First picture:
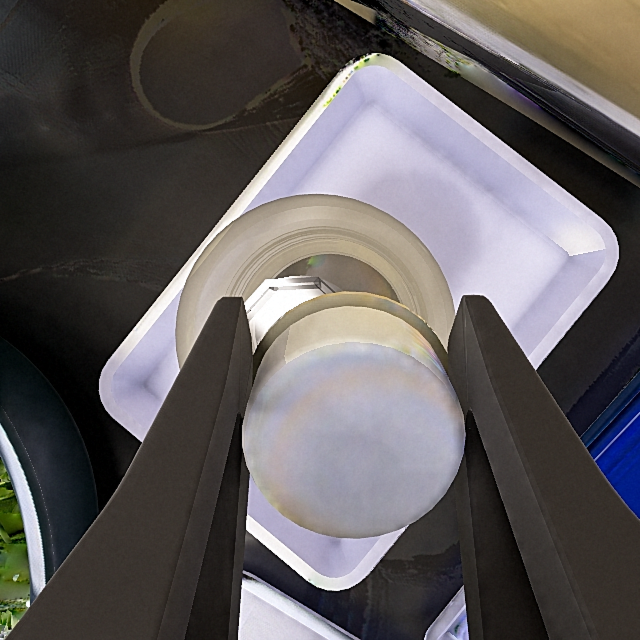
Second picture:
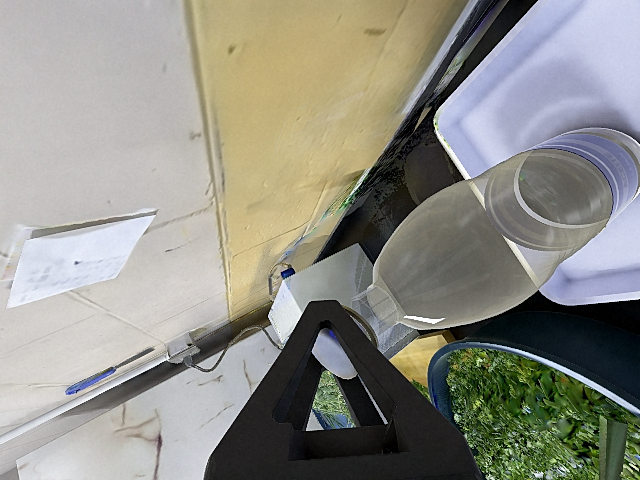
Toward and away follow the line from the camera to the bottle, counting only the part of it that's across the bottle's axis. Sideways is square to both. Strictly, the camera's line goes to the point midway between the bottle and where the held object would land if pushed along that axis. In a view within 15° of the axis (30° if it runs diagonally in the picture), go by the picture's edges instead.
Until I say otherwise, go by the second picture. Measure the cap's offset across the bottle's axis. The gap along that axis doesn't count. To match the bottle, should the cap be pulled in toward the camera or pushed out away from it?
Pushed out

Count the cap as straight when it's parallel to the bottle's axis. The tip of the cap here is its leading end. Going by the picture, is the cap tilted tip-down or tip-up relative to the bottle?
tip-up

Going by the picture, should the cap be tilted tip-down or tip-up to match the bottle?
tip-down

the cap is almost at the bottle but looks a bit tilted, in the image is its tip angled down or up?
its tip is angled up.

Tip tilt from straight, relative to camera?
9° away from the camera.

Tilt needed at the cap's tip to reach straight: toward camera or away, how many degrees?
Toward, 9°

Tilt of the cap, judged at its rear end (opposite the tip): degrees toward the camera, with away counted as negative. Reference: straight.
9°
